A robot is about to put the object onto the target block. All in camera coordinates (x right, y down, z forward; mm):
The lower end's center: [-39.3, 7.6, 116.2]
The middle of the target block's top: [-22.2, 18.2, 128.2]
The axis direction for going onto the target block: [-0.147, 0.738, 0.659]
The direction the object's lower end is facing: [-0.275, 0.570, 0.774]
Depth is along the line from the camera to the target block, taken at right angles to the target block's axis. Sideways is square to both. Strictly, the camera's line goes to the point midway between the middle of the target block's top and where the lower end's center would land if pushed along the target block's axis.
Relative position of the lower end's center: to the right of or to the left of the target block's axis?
Left
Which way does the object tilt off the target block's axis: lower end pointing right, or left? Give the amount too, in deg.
Left, 5°
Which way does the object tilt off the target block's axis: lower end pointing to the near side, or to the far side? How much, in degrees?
Far side, 13°
